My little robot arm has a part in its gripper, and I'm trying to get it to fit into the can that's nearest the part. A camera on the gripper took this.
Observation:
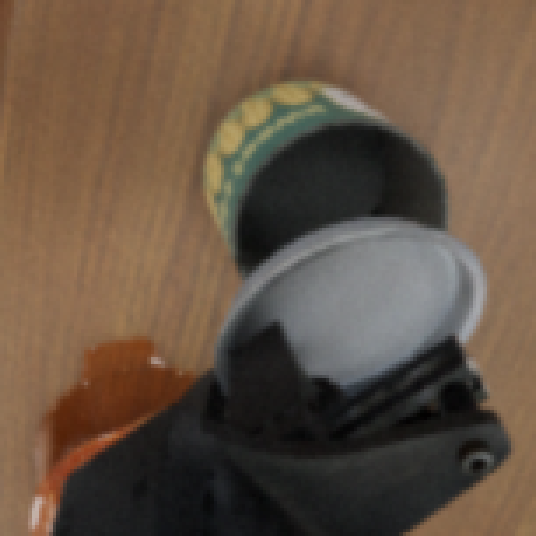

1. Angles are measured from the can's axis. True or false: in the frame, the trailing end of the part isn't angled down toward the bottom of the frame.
False
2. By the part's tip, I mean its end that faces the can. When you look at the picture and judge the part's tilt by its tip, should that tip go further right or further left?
The tip should go further right.
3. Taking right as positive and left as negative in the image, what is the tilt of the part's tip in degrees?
-3°
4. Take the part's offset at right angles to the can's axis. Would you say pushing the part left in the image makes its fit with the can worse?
Yes
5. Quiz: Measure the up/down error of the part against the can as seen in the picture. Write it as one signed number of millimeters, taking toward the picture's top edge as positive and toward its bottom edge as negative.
-4.0 mm
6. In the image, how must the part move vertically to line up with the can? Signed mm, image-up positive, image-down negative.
+4.0 mm
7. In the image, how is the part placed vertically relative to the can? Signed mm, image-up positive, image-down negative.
-4.0 mm
